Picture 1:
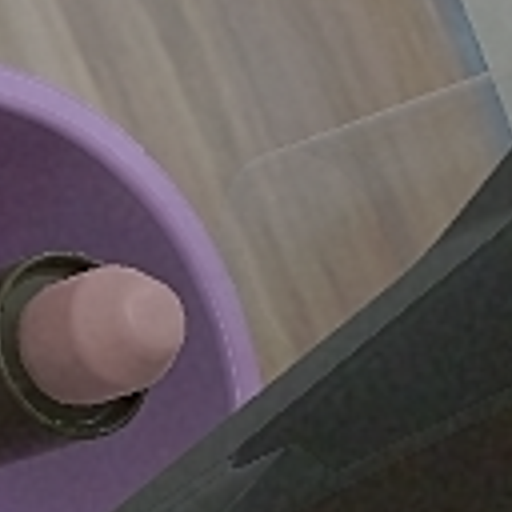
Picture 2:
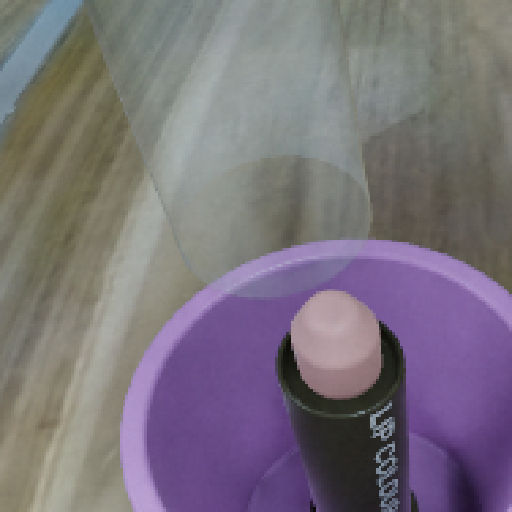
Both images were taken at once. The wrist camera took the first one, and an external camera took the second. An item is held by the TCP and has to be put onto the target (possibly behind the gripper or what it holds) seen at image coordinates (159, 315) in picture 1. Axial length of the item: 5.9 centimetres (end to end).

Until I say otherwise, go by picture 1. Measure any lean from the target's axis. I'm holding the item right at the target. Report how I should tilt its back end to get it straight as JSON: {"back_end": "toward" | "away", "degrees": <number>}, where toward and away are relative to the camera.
{"back_end": "toward", "degrees": 2.3}
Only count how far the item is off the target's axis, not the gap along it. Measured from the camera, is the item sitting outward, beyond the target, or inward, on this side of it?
Outward
